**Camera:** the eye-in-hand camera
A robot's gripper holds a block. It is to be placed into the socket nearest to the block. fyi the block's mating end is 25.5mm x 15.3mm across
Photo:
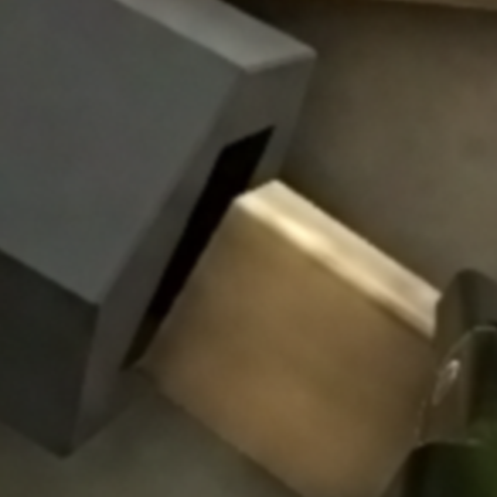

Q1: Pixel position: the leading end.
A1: (205, 272)
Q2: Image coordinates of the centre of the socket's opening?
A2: (199, 245)
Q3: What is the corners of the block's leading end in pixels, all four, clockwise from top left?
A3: (234, 194), (274, 177), (179, 340), (131, 373)
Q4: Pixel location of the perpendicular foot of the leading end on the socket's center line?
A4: (215, 254)
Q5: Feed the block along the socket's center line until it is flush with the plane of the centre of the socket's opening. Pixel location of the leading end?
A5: (189, 263)
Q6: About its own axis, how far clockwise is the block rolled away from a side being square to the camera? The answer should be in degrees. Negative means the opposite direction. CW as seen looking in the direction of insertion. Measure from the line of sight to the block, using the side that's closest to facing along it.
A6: -20.9
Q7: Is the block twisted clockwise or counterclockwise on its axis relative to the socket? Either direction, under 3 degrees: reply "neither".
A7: neither
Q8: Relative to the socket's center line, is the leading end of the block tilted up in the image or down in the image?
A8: up
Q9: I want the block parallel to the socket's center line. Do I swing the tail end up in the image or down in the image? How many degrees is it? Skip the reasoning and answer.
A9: up, 4.5 degrees
